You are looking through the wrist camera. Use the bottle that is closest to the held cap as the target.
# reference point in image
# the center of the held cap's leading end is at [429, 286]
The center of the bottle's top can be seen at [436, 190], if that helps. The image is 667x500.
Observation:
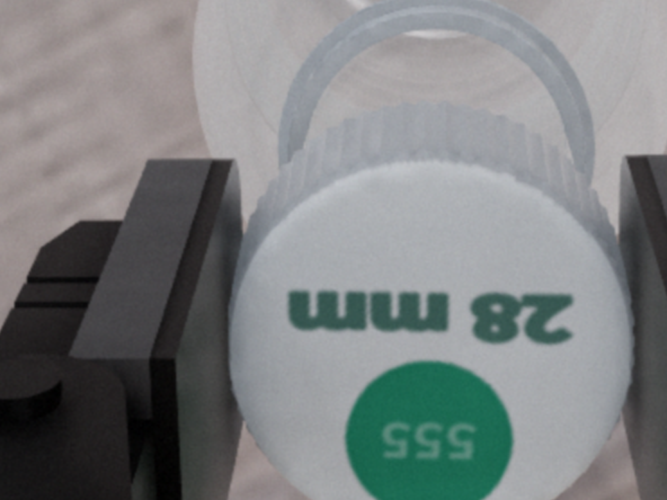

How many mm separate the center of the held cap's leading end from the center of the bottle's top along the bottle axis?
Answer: Hard to tell when looking along the axis: probably 19 to 39 mm. A side view would settle it.
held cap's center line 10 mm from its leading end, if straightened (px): [429, 323]
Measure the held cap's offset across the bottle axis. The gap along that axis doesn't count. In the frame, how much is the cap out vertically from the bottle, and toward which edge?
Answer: 2 mm, toward the bottom edge
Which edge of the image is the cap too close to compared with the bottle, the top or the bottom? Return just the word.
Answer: bottom
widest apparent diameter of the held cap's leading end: 387 px
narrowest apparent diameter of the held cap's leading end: 367 px
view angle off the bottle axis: 13°
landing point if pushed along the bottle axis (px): [428, 207]
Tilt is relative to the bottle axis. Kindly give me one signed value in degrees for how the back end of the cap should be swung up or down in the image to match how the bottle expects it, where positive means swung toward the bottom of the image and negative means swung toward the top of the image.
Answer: -5°
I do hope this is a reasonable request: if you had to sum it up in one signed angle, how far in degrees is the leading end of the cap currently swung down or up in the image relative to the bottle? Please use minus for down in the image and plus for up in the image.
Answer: +5°
